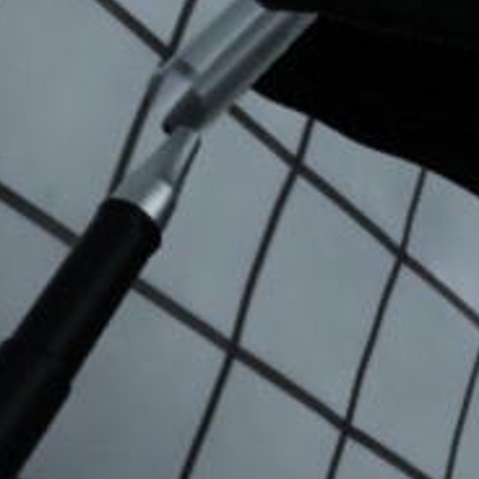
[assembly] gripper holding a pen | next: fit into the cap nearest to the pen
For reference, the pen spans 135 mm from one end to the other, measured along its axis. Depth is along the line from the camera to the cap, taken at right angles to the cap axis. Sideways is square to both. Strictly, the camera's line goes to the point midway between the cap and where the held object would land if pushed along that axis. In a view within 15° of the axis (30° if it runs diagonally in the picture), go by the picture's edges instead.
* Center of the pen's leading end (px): [189, 135]
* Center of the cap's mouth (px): [177, 105]
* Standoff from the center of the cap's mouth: 1.0 mm
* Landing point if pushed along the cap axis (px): [193, 130]

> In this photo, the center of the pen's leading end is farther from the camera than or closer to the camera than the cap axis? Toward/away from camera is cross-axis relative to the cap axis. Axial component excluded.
Farther

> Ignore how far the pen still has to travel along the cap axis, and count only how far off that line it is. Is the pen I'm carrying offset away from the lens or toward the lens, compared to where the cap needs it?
It's offset away from the lens.

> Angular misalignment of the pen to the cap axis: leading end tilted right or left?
Left

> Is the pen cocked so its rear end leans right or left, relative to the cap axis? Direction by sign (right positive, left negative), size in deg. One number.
8.7
